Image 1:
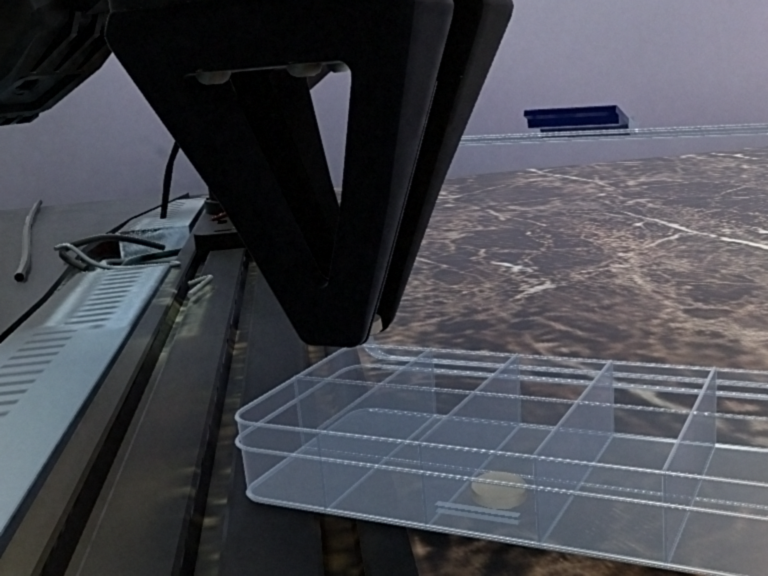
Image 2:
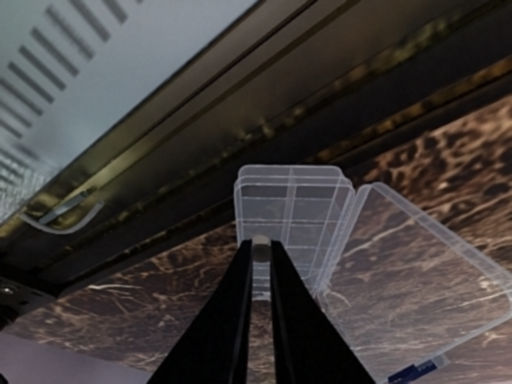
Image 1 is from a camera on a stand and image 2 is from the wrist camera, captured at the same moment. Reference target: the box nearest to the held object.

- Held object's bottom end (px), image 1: (356, 337)
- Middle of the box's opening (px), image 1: (398, 410)
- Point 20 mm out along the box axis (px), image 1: (391, 326)
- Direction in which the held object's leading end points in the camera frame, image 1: [0.15, 0.97, 0.20]
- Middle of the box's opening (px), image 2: (262, 234)
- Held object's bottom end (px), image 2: (261, 249)
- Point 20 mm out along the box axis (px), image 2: (263, 263)
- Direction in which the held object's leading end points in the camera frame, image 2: [0.04, -0.55, 0.83]
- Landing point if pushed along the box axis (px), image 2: (261, 224)
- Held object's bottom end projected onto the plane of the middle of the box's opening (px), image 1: (363, 409)
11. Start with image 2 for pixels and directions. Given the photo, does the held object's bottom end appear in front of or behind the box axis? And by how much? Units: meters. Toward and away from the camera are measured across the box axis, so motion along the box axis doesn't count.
In front, 0.0084 m
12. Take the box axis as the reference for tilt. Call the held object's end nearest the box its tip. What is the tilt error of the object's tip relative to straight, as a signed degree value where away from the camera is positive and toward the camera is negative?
+3.9°
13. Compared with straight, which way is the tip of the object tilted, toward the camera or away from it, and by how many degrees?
Away from the camera, 3.9°
